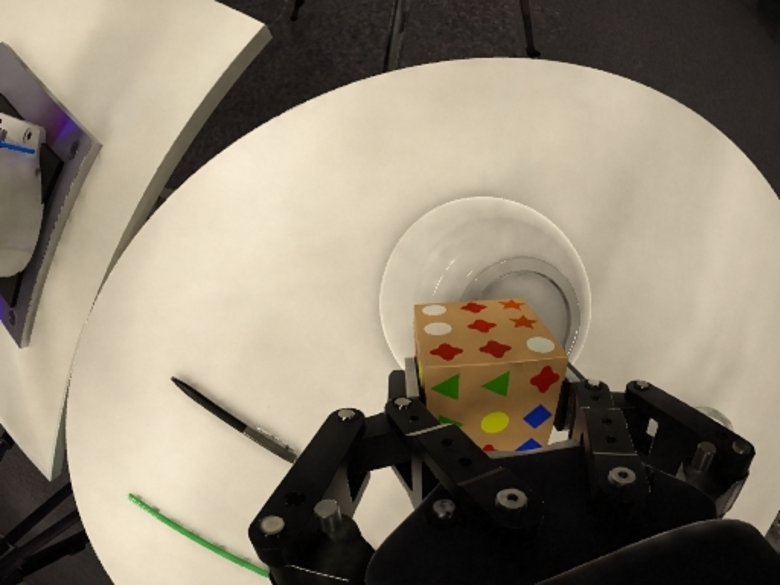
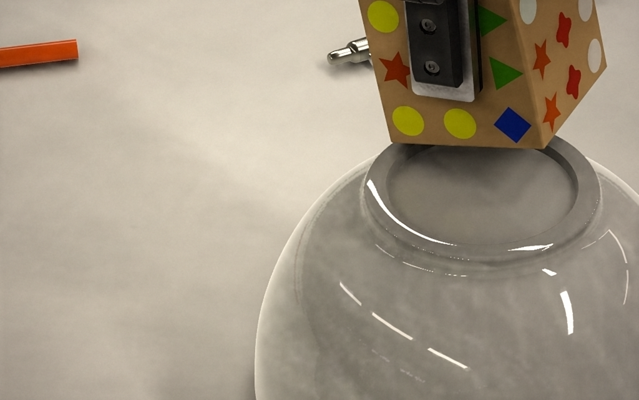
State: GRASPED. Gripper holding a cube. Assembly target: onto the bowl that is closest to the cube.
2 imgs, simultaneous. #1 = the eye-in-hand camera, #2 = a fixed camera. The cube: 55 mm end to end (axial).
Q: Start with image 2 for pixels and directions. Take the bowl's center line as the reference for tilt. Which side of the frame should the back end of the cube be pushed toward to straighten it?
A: Right

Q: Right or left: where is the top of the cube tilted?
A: left

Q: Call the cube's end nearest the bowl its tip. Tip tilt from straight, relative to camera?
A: 7° toward the camera.

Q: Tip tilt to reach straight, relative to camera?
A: 7° away from the camera.

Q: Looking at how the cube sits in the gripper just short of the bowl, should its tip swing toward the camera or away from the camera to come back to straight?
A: Its tip should swing 7° away from the camera.

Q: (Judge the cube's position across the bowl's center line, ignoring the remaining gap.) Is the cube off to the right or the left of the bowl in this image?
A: The right

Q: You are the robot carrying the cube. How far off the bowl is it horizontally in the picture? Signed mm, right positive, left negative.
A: +5.7 mm

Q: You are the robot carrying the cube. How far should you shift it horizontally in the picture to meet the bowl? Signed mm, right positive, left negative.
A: -5.7 mm

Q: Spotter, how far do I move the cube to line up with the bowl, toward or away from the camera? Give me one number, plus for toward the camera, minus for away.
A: +32.3 mm
